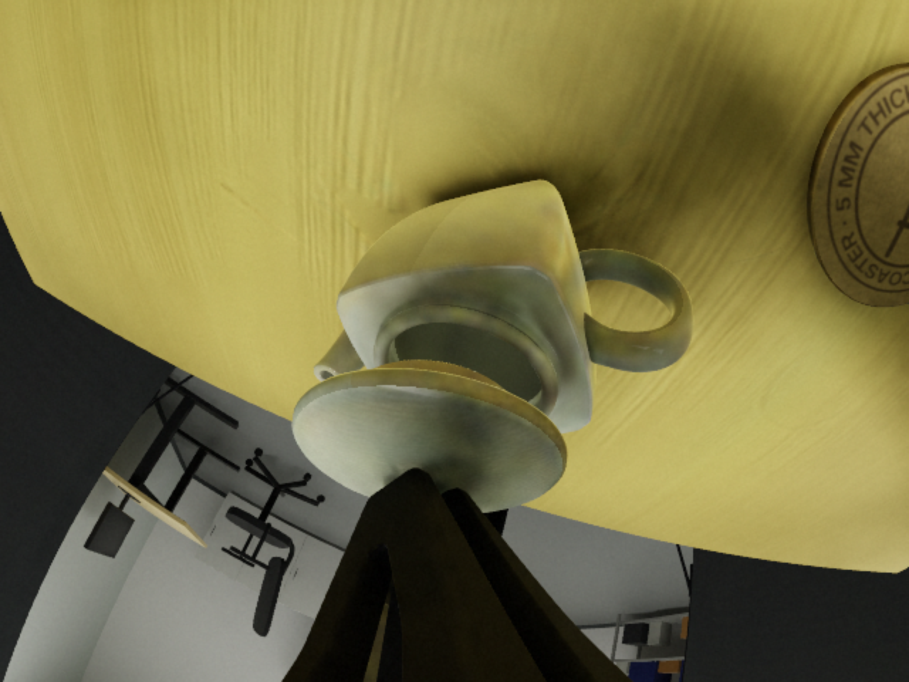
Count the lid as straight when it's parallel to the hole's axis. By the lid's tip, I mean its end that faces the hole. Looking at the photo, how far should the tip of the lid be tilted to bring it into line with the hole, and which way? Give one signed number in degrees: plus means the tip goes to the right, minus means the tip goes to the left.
9°
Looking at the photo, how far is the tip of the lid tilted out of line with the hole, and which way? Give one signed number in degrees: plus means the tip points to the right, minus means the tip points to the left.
-9°
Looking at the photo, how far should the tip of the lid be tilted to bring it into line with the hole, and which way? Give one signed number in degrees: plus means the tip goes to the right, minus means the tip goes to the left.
9°
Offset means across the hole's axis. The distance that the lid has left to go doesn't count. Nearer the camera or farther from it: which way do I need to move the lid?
Farther from it.
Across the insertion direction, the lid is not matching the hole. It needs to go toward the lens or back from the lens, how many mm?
Back from the lens, 7.0 mm.
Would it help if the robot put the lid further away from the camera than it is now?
Yes
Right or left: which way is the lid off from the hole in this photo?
It's off to the left.
